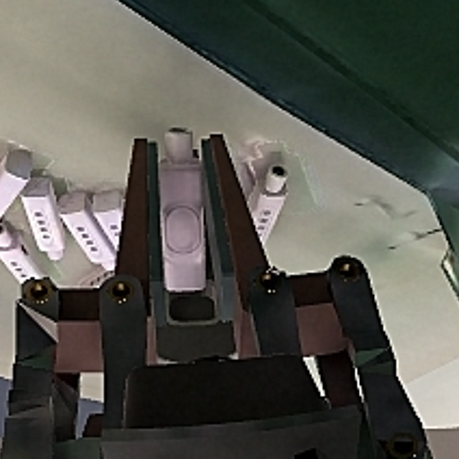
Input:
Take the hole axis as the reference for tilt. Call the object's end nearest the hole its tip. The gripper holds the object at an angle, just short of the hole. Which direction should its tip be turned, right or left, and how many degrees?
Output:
Left, 1.6 degrees
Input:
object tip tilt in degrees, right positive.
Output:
1.6
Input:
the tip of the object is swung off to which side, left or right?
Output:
right
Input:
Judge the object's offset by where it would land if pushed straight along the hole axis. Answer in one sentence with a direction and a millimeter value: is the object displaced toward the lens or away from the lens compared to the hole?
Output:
It is displaced 6 mm away from the lens.
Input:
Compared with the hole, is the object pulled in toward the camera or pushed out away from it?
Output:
Pushed out
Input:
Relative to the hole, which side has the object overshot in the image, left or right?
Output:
Left
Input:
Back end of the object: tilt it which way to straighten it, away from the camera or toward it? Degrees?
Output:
Toward the camera, 28.7°
